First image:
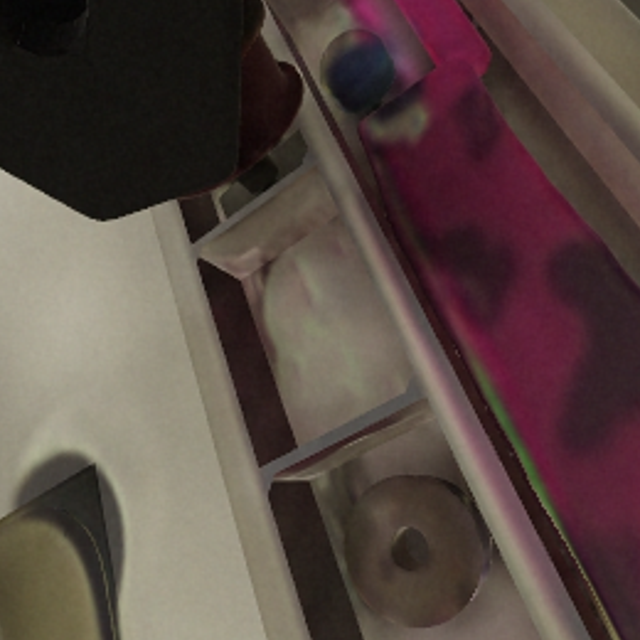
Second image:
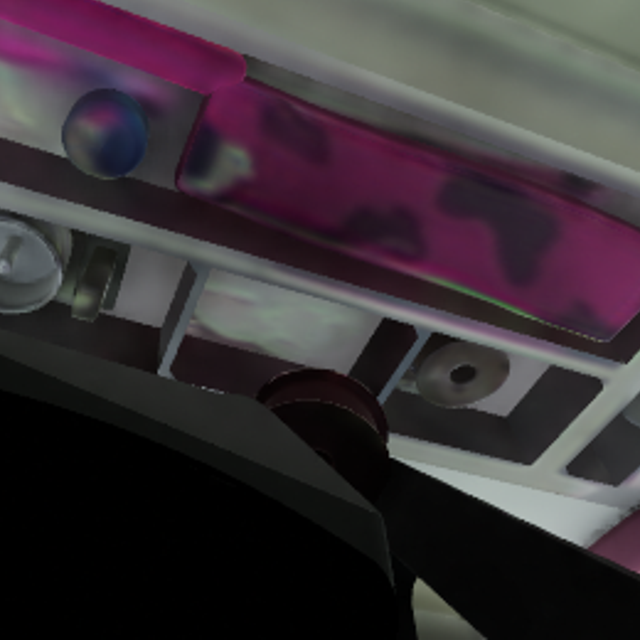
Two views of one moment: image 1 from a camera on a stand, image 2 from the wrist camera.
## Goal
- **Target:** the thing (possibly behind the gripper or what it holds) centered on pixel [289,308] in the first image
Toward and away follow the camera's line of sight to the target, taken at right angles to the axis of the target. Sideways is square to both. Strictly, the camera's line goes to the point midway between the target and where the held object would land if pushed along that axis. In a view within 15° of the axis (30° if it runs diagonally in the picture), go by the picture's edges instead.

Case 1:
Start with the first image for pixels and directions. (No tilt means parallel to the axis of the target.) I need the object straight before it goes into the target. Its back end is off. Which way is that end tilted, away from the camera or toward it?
Away from the camera.

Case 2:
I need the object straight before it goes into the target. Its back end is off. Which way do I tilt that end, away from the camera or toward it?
Toward the camera.

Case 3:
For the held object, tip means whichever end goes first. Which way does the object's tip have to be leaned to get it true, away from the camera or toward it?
Away

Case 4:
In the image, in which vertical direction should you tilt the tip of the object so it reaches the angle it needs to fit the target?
Up

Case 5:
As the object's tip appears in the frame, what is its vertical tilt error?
Tip tilted down

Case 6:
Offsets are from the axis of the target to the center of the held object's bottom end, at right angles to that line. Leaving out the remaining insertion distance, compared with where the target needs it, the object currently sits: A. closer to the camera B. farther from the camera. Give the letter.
A

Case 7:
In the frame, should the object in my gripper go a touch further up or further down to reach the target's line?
down
